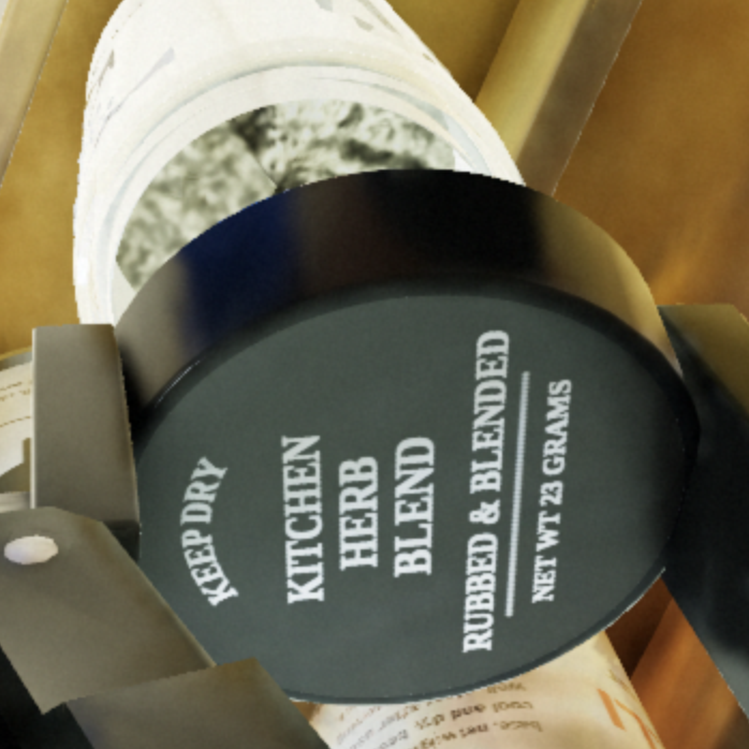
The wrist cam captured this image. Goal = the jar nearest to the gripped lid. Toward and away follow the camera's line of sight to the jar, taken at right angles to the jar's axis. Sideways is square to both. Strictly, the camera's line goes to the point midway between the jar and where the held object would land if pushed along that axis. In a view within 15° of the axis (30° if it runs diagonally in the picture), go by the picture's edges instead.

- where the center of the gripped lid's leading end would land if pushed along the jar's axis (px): (346, 324)
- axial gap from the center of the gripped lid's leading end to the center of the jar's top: 21.6 mm
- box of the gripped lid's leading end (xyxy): [93, 165, 662, 596]
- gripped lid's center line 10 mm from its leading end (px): (393, 479)
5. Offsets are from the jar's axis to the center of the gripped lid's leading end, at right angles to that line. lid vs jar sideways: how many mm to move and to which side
2.4 mm, left
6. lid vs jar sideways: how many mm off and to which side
2.4 mm, right
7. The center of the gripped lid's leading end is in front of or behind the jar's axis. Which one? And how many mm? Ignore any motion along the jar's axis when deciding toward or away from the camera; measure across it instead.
behind, 3.3 mm
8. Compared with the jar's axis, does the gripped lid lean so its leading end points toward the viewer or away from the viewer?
toward
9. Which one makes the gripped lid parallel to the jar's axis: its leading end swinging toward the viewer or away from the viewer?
away
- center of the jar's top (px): (313, 301)
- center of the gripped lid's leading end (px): (374, 400)
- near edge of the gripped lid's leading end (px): (294, 184)
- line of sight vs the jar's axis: 18°
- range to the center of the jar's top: 19.1 cm
